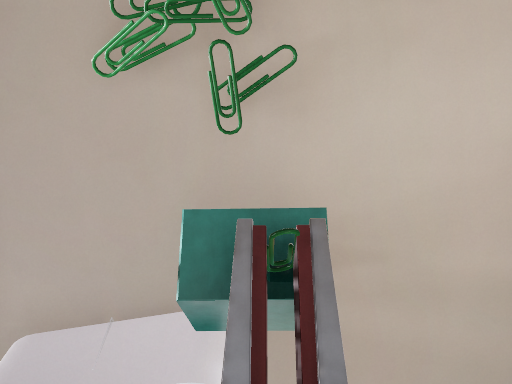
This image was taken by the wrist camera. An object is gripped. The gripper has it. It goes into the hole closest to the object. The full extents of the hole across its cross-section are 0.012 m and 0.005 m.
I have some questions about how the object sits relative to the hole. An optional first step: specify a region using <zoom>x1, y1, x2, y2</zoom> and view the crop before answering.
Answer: <zoom>240, 190, 360, 310</zoom>
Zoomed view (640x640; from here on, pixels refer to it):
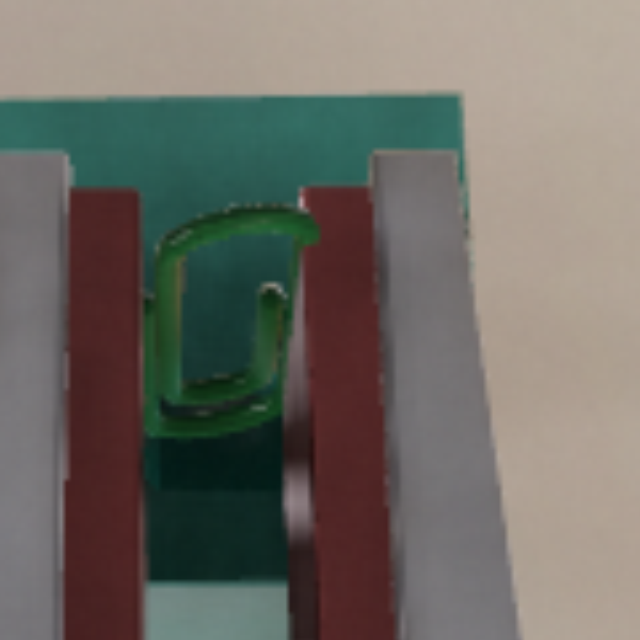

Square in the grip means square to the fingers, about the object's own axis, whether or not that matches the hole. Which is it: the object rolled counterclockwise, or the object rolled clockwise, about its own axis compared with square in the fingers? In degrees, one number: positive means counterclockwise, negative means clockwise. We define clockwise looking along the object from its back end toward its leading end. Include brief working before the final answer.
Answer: Across its leading end, its midline runs from x=156, y=437 to x=274, y=416
Square in the fingers, that would run from x=155, y=427 to x=275, y=426
So it's rolled about 10° counterclockwise
Final answer: 10

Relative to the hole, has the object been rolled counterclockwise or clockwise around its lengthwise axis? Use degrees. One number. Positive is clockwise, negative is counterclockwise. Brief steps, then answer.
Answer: Across its leading end, its midline runs from x=156, y=437 to x=274, y=416
Matched to the hole, that would run from x=155, y=427 to x=275, y=426
So it's rolled about 10° counterclockwise
Final answer: -10

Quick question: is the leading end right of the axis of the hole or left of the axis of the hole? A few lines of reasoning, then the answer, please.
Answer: Leading end at x=215, y=427, hole at x=256, y=440
Gap along the axis ≈ 2.4 mm
Pushed straight in, it lands at x=215, y=441
Its miss has a component of 41.6 px left
Scale that way ≈ 19.82 px/mm
Offset = 41.6 / 19.82 = 2.1 mm
Final answer: Left

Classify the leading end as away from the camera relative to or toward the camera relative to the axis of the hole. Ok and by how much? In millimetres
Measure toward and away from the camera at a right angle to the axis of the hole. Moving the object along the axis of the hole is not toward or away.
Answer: Toward, 0.1 mm

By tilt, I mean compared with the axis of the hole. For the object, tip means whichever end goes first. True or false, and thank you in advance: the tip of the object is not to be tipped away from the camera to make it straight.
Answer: True

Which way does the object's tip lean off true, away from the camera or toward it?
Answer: Away
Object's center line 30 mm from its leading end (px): x=225, y=216
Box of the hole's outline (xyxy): [138, 392, 377, 490]
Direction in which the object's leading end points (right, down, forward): [0.03, 0.41, 0.91]
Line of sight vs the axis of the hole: 18 deg
